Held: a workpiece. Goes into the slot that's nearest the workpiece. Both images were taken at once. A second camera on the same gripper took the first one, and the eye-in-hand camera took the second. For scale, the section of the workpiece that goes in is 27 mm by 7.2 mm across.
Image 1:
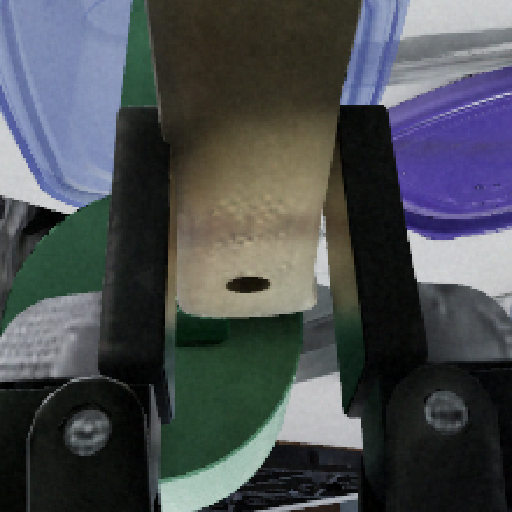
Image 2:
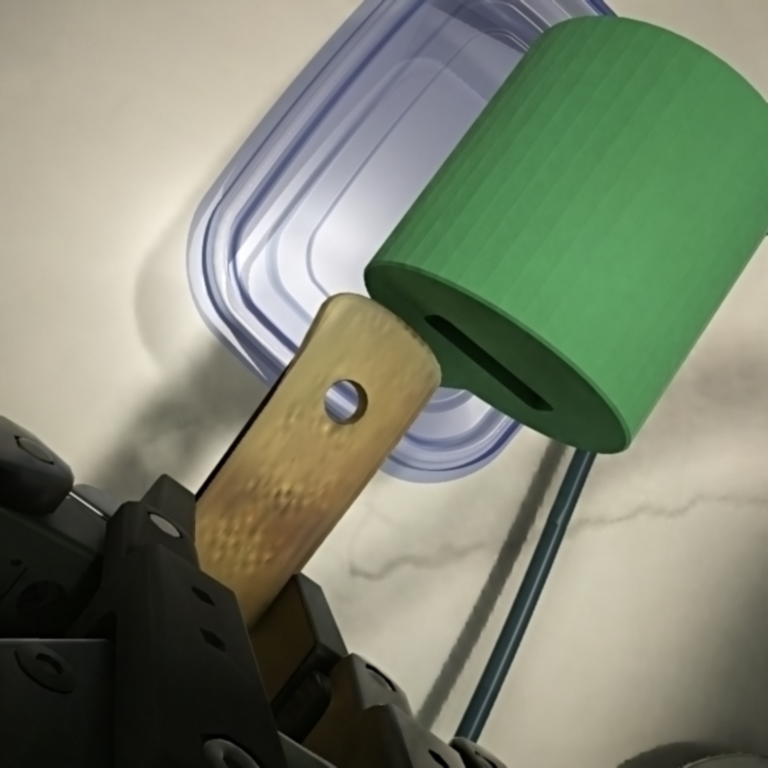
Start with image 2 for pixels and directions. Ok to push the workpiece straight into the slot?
Not yet. Swing the workpiece's tail end 3° toward the camera, pivoting on its leading end. Move the workpiece 19 mm right and 3 mm away from the camera. Then slide it straight in.
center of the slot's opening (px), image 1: (153, 322)
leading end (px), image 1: (248, 303)
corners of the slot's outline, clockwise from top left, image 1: (77, 299), (228, 293), (230, 344), (74, 352)
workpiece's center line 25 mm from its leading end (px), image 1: (250, 253)
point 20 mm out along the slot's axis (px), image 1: (145, 290)
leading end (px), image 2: (400, 318)
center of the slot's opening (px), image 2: (488, 364)
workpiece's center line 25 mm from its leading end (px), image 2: (321, 425)
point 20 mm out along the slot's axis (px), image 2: (430, 448)
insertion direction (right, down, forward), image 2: [0.58, -0.80, 0.17]
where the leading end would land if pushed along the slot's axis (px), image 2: (411, 303)
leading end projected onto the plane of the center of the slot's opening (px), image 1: (248, 308)
